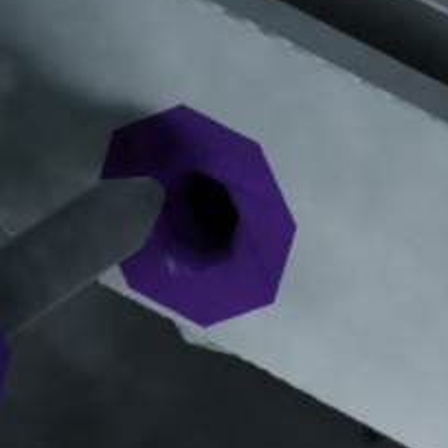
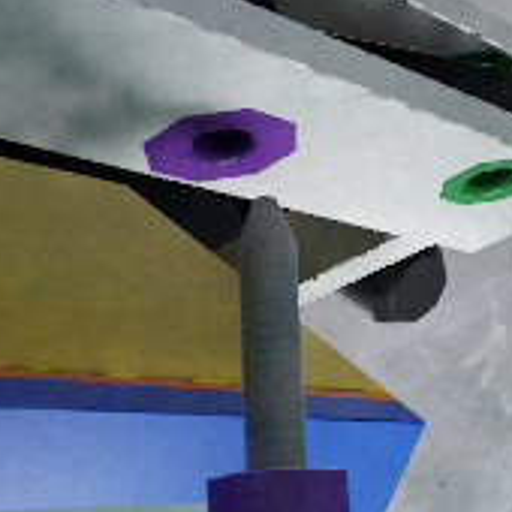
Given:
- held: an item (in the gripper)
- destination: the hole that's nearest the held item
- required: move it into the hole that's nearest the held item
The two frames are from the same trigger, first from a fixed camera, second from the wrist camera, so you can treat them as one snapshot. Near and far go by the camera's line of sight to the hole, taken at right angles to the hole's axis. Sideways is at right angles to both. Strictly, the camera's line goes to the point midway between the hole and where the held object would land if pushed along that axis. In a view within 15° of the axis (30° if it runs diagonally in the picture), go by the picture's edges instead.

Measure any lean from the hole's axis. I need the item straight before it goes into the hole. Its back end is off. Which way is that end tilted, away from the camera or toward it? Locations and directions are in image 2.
Away from the camera.
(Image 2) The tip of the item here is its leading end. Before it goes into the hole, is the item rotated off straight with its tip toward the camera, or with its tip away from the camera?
It's rotated with its tip toward the camera.
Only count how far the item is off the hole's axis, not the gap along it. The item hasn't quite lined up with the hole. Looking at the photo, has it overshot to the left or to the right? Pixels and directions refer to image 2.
It has overshot to the right.
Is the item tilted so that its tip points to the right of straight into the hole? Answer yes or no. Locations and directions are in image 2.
yes
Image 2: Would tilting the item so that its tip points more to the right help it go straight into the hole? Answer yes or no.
no
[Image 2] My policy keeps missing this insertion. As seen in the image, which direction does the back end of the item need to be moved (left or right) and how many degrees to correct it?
Right, 5.6 degrees
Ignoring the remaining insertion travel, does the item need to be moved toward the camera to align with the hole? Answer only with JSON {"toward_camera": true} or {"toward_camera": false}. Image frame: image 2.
{"toward_camera": false}
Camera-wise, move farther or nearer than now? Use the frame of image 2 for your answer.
Farther
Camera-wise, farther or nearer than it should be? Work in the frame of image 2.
Nearer
